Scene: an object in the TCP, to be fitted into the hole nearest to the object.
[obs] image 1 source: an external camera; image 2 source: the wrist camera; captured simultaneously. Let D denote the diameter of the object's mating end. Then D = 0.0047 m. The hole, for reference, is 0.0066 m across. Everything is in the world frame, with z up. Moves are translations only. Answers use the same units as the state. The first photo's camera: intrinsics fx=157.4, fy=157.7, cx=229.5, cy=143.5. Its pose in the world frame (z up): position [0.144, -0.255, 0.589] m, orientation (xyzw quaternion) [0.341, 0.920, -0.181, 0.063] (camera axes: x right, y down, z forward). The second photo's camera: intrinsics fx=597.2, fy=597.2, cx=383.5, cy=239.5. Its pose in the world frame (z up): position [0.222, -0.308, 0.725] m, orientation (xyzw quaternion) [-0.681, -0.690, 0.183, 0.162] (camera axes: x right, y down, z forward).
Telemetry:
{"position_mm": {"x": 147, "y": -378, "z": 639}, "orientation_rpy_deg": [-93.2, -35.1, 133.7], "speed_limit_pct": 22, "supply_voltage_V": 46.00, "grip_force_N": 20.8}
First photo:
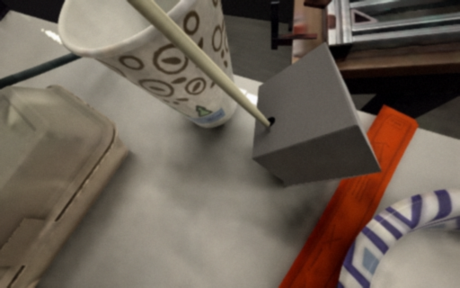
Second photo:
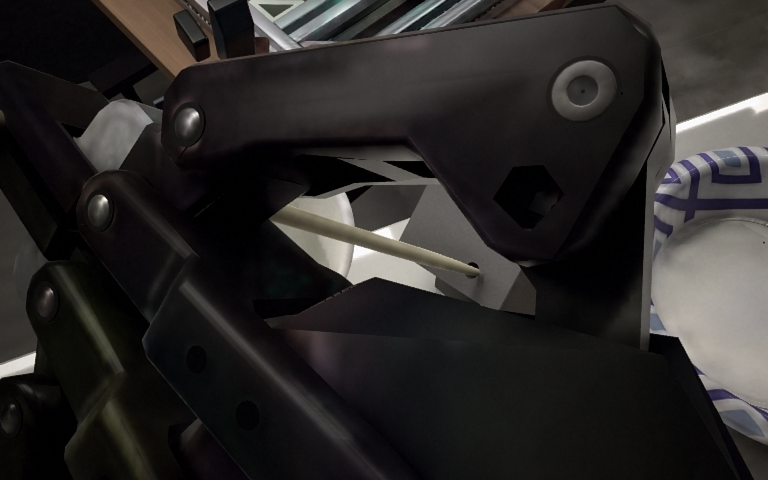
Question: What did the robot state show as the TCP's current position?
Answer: {"x": 147, "y": -378, "z": 639}
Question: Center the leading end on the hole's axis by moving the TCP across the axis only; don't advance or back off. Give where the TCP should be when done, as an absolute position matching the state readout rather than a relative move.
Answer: {"x": 145, "y": -381, "z": 637}
